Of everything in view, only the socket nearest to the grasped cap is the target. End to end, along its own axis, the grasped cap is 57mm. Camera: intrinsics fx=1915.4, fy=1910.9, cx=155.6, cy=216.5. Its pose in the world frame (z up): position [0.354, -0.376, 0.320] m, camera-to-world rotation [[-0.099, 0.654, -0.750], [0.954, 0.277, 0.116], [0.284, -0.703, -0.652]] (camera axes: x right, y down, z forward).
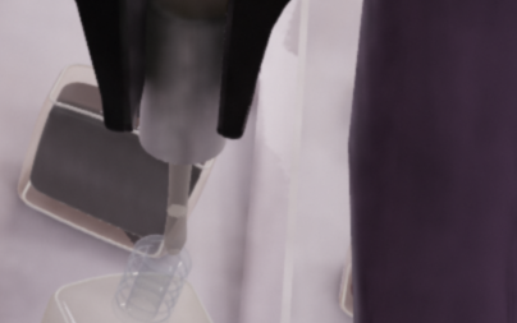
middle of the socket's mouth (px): (164, 254)
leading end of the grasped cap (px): (174, 251)
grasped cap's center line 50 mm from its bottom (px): (190, 30)
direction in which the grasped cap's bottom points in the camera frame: [-0.05, 0.75, 0.66]
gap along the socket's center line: 1.7 mm
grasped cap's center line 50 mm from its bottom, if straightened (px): (261, 45)
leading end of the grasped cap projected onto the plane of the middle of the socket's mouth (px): (171, 258)
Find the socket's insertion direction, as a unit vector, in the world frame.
[0.00, 0.00, -1.00]
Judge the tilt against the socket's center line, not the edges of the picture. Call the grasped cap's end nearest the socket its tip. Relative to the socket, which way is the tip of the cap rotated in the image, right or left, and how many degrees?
Right, 14 degrees
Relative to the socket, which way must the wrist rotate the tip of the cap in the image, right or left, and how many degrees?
Left, 14 degrees
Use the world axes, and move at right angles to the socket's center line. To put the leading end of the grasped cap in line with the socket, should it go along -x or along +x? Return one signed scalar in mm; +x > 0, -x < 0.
-0.4
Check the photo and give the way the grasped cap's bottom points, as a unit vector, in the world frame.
[0.01, 0.24, -0.97]
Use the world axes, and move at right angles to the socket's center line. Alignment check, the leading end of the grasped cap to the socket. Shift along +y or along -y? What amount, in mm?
-y, 1.5 mm
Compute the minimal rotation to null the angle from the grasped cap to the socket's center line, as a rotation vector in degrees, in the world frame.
[-14, 0, 0]
